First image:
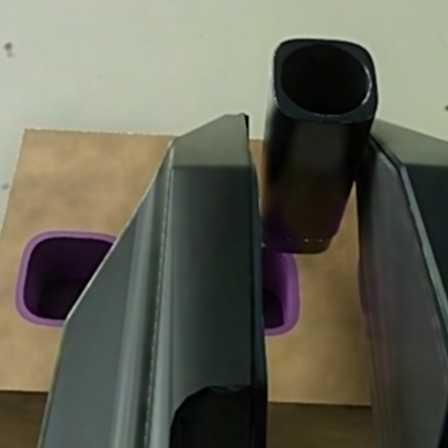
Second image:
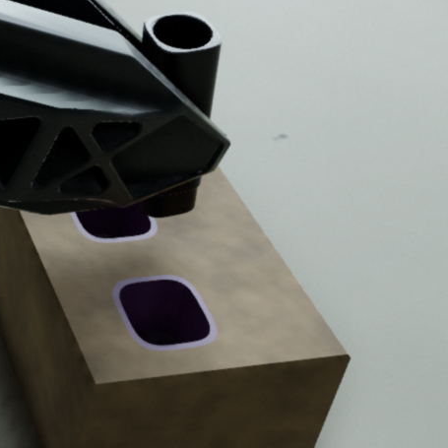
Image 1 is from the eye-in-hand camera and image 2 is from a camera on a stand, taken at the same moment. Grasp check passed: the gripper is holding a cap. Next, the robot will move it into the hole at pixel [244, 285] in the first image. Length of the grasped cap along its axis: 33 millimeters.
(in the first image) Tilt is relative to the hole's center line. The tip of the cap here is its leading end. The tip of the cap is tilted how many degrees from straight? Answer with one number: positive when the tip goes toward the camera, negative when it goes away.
-7°
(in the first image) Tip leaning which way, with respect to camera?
Away from the camera.
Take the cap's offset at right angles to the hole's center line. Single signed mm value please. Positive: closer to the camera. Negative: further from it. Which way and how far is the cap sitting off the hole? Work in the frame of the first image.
-6.1
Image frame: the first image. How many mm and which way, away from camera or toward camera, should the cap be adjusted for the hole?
6.1 mm toward the camera.
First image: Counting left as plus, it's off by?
-5.5 mm
